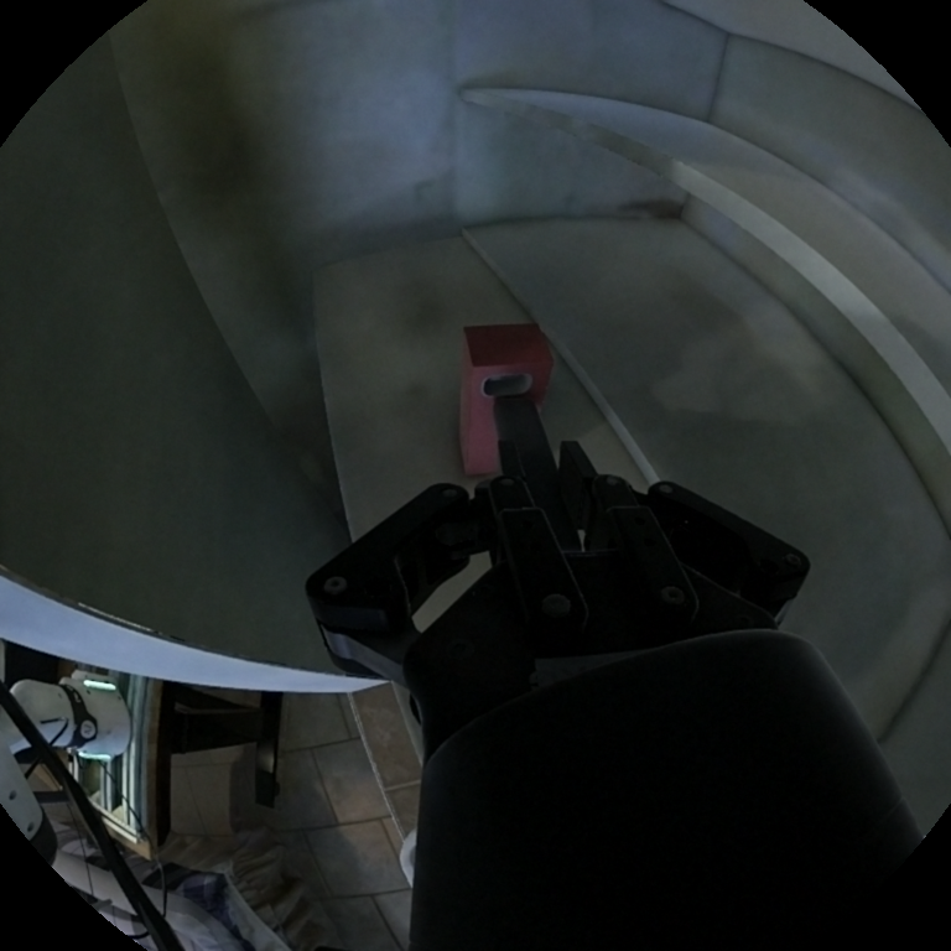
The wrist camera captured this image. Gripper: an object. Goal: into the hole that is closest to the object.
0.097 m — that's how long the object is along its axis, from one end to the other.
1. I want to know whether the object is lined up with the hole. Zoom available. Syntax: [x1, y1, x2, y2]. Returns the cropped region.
[420, 350, 630, 560]
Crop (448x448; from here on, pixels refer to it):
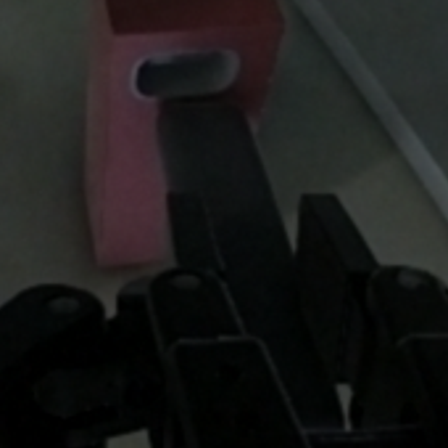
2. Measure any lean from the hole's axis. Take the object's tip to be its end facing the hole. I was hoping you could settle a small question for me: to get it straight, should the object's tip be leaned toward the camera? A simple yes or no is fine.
Yes
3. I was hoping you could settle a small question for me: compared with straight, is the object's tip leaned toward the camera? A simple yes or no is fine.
No
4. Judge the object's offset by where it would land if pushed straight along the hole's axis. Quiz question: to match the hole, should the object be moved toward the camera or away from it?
Toward it
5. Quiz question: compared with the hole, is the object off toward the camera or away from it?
Away from it
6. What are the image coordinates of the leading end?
[197, 117]
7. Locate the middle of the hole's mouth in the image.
[185, 74]
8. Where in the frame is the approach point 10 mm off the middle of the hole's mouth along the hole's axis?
[194, 105]
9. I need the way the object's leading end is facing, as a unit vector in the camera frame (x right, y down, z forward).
[-0.11, -0.75, 0.65]
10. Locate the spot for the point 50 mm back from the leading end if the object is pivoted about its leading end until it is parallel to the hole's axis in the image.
[244, 288]
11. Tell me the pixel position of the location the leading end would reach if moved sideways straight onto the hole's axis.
[187, 82]
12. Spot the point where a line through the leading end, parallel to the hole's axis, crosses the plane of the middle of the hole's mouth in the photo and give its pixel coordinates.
[195, 109]
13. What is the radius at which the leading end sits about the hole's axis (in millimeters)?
14.1 mm
